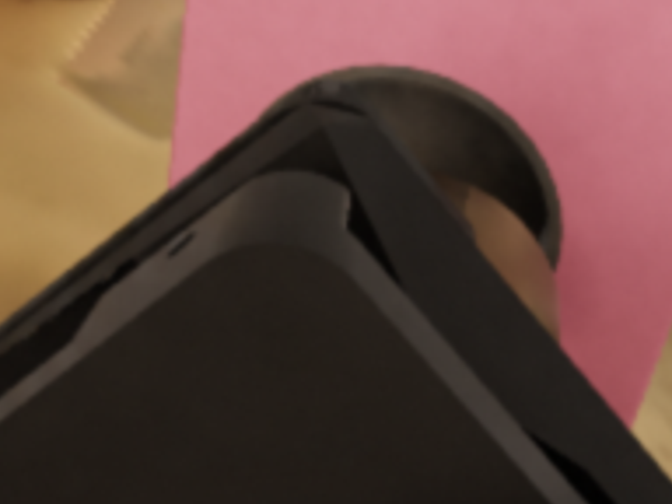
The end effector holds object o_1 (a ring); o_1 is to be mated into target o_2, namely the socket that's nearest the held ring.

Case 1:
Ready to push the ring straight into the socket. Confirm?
No. Move the ring 7 mm left and 9 mm to the near side. Then guide it straight in.
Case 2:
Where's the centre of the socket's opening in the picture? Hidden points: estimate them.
(390, 224)
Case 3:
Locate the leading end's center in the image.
(401, 305)
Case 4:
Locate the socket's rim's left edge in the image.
(243, 174)
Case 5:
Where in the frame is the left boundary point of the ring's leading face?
(254, 256)
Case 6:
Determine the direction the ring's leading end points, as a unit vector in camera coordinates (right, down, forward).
[0.17, -0.40, 0.90]
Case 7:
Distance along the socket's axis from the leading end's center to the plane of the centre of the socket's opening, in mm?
11 mm
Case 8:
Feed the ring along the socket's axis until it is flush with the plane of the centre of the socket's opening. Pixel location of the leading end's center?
(411, 273)
